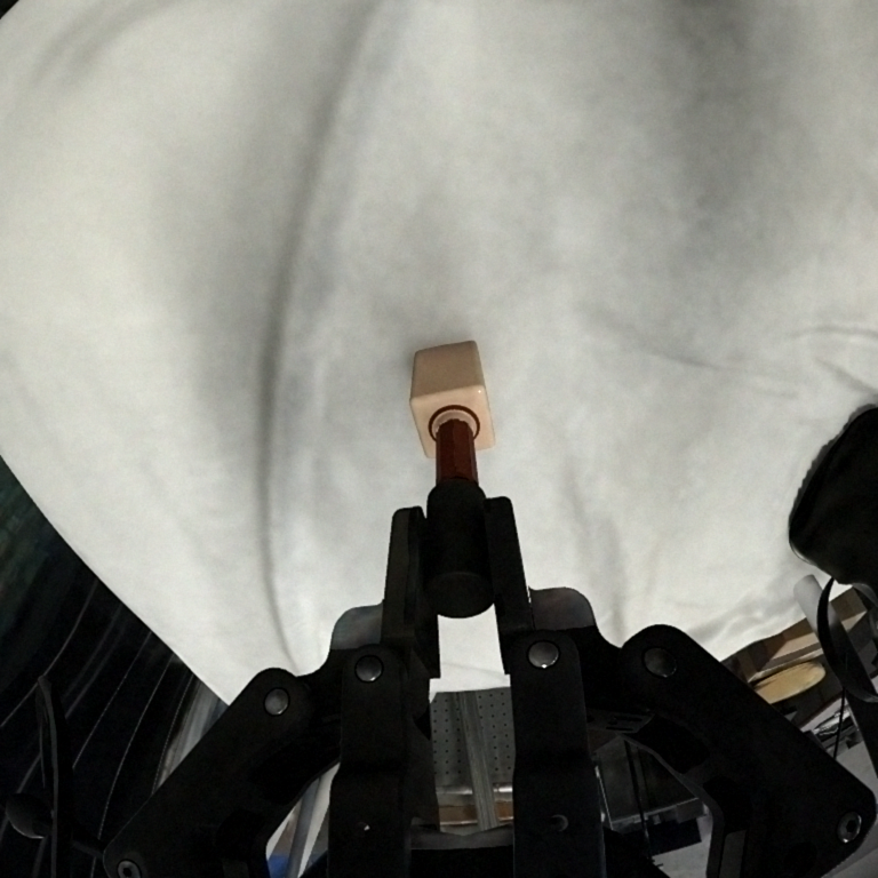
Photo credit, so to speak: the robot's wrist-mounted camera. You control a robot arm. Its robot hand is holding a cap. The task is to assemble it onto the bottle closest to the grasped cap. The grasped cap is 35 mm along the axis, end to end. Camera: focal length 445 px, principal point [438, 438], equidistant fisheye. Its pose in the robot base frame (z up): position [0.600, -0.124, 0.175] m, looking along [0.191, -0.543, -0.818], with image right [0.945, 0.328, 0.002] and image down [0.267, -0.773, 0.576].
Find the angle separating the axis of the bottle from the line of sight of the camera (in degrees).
42
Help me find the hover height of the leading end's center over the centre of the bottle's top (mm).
6.4
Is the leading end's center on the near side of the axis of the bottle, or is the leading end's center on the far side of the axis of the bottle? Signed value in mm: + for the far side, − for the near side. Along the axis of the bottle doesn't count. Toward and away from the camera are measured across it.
-0.6
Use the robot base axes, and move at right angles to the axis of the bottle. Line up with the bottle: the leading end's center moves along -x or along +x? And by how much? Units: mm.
0.6 mm +x
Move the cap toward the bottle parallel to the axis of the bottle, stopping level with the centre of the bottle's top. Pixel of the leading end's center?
[456, 487]
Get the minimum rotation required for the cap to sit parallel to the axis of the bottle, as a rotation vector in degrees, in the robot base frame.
[5, 3, 0]
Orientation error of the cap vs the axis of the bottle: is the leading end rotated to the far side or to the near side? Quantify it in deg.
5° to the far side
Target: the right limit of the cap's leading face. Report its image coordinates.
[486, 500]
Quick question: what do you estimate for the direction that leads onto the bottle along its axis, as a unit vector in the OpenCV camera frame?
[0.00, -0.58, 0.82]
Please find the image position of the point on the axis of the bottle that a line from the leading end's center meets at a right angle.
[458, 503]
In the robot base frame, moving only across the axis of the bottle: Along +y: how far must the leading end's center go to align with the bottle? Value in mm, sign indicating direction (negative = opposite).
-0.4
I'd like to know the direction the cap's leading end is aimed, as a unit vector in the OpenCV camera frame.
[0.01, -0.50, 0.87]
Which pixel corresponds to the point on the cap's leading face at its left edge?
[426, 503]
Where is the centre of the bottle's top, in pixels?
[457, 488]
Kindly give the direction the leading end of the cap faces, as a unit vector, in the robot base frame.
[0.04, -0.08, -1.00]
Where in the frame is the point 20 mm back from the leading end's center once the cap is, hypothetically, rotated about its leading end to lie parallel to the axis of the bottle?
[459, 557]
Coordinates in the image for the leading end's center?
[456, 502]
